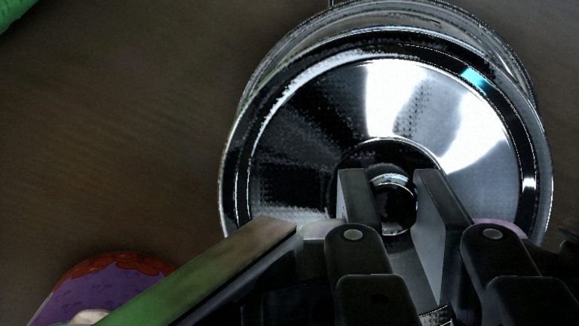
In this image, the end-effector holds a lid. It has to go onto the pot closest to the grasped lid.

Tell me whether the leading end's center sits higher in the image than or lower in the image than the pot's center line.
lower
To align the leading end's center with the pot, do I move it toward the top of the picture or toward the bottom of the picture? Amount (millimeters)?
7.9 mm up
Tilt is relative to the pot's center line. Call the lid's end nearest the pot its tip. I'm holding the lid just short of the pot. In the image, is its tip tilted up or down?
Down
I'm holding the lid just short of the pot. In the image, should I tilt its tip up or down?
Up
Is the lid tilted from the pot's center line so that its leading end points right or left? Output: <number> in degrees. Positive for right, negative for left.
+3
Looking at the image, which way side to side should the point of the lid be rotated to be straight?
Left
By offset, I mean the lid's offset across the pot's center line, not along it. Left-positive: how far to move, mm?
-3.7 mm
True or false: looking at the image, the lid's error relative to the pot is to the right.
False
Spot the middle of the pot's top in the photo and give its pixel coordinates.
(388, 157)
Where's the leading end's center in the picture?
(384, 194)
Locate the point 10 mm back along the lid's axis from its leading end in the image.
(389, 203)
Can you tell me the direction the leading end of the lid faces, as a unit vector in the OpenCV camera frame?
[0.00, -0.20, 0.98]
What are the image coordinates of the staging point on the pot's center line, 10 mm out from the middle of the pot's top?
(394, 166)
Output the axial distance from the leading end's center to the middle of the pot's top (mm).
13.5
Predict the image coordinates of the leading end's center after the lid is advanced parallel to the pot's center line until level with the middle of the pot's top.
(375, 181)
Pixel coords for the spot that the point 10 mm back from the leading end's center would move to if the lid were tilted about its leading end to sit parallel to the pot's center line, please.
(391, 206)
